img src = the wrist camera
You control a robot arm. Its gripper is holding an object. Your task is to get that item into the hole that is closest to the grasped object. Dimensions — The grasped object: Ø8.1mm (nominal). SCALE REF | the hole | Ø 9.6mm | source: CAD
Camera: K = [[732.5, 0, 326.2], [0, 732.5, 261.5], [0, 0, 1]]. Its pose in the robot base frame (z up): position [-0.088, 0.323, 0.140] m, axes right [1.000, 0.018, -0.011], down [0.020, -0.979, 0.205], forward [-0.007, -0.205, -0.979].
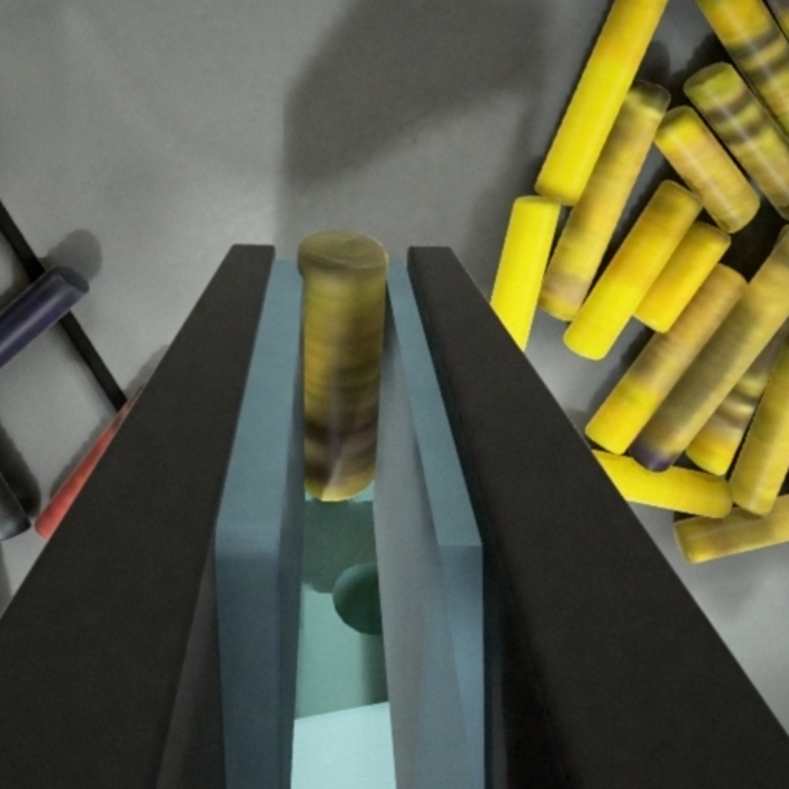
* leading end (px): (336, 482)
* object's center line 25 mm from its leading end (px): (344, 265)
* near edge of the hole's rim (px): (372, 635)
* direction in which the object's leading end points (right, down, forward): [-0.02, 0.91, 0.42]
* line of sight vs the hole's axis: 36°
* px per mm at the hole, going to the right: 8.5
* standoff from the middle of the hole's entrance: 19.0 mm
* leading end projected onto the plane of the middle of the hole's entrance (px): (333, 598)
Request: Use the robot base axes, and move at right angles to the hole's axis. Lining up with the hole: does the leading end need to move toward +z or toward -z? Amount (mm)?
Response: -z, 0.4 mm
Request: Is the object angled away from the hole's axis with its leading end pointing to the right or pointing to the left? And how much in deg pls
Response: 0°
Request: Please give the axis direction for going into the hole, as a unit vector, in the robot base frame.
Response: [0.00, -0.95, -0.31]
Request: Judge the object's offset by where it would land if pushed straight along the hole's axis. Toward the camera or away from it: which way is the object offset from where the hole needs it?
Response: Toward
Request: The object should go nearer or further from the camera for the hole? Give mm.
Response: Further, 0.7 mm.
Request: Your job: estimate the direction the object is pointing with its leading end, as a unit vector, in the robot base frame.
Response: [0.00, -0.97, -0.22]
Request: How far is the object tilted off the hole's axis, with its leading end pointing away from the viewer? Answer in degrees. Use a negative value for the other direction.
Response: -5
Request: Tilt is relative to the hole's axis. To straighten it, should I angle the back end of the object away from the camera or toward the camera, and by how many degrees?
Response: Toward the camera, 5 degrees
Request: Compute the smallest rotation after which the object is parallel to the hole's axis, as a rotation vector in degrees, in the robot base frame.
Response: [5, 0, 0]
